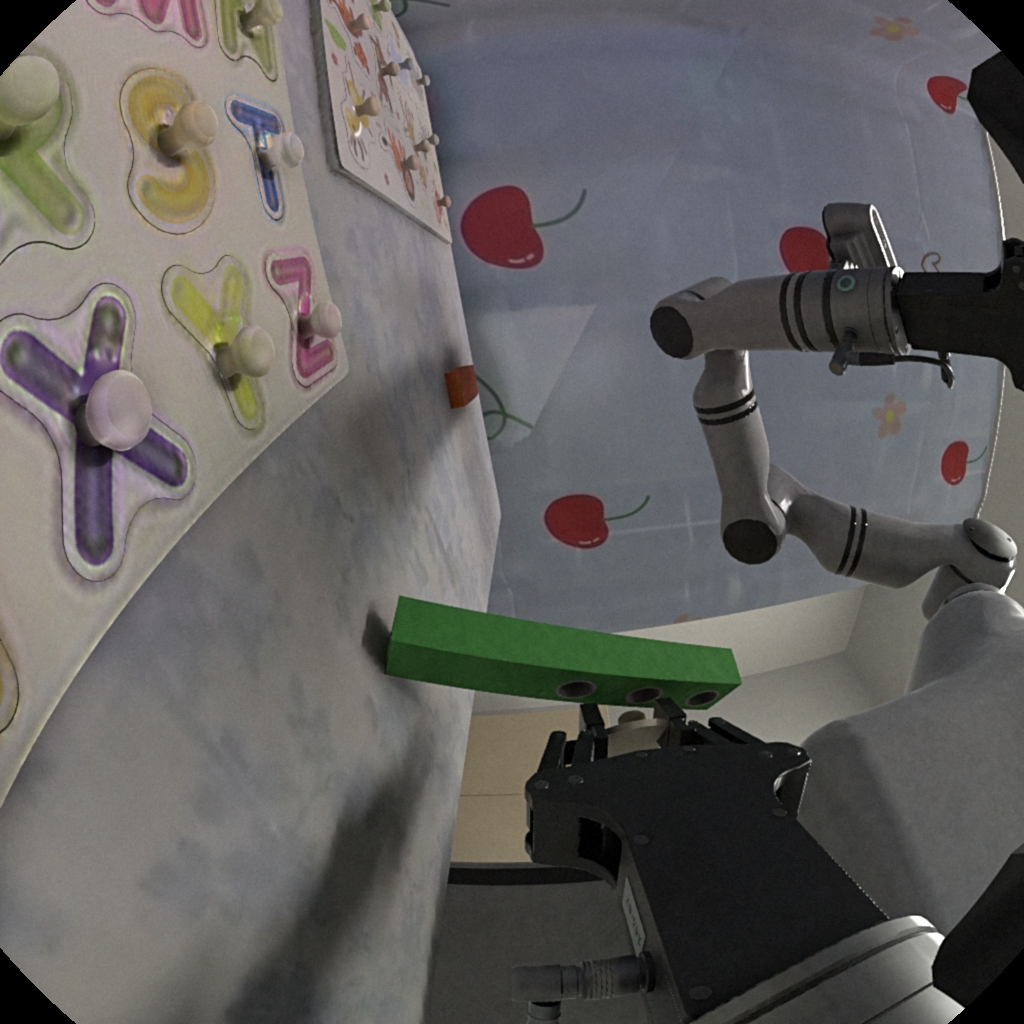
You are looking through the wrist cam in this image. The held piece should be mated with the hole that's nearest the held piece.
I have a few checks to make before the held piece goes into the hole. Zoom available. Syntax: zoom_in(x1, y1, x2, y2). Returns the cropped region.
zoom_in(570, 650, 690, 770)
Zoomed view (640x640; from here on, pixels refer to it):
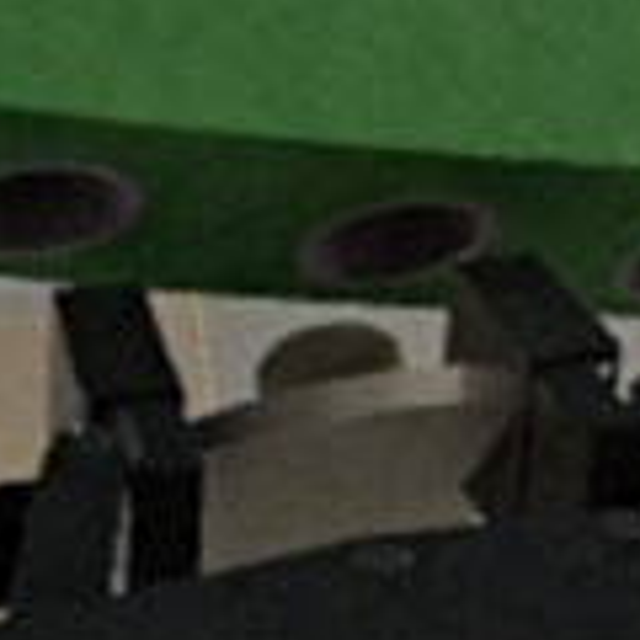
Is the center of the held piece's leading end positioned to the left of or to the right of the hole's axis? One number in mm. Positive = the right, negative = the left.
-7.1
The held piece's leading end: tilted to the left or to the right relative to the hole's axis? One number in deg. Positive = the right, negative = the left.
0
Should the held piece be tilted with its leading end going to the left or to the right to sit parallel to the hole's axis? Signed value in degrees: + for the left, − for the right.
0
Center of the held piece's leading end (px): (323, 334)
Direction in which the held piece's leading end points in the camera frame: [-0.01, -0.67, 0.74]
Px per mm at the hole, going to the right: 11.8
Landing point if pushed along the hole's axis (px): (311, 256)
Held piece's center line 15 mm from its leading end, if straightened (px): (348, 500)
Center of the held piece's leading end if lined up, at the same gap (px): (409, 321)
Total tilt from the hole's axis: 0°
